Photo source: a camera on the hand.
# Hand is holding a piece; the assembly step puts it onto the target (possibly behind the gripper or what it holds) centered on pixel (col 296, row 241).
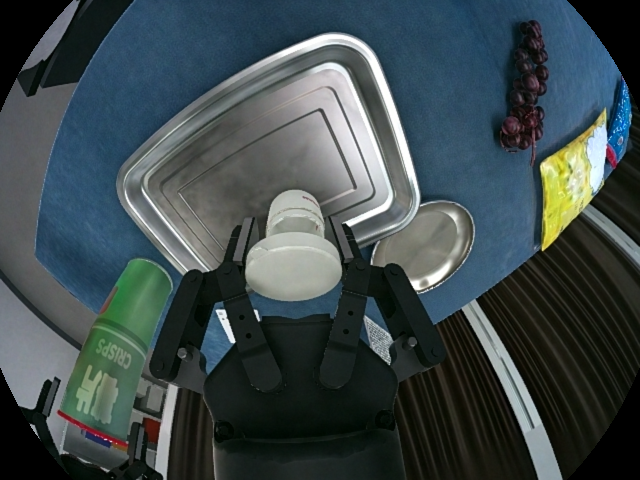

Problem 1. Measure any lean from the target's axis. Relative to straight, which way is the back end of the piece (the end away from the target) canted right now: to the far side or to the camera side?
Far side
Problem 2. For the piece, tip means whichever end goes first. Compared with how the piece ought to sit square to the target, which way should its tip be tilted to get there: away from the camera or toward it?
Away from the camera
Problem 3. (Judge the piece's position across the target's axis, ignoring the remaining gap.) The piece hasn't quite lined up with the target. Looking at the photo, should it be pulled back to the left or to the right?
It should be pulled back to the right.
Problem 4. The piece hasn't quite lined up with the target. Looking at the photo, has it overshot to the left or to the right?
It has overshot to the left.
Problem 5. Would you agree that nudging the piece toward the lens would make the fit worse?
Yes
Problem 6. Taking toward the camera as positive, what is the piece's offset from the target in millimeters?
14.2 mm
